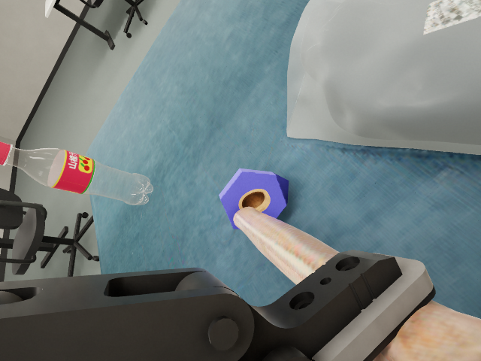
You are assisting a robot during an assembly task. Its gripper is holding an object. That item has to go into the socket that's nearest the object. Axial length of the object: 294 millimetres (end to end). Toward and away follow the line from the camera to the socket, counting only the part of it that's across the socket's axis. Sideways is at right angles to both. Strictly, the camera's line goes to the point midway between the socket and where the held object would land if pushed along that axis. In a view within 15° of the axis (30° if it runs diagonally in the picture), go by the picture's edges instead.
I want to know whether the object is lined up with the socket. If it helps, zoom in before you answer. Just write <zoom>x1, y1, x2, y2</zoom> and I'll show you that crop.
<zoom>200, 170, 340, 310</zoom>
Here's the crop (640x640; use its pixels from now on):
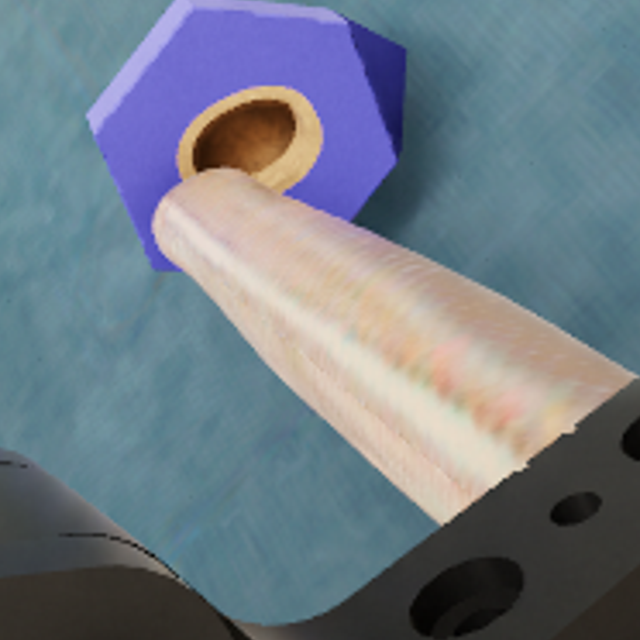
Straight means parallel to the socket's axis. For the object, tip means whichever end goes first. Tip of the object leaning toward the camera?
No
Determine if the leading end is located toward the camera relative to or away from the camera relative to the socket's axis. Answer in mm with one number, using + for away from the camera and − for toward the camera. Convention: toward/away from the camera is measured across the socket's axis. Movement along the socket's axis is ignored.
7.6
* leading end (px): [208, 216]
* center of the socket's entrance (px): [250, 148]
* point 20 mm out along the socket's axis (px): [269, 175]
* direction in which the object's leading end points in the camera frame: [-0.16, 0.00, 0.99]
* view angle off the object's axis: 12°
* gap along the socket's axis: 4.1 mm
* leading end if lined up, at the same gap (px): [254, 153]
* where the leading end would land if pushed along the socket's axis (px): [205, 210]
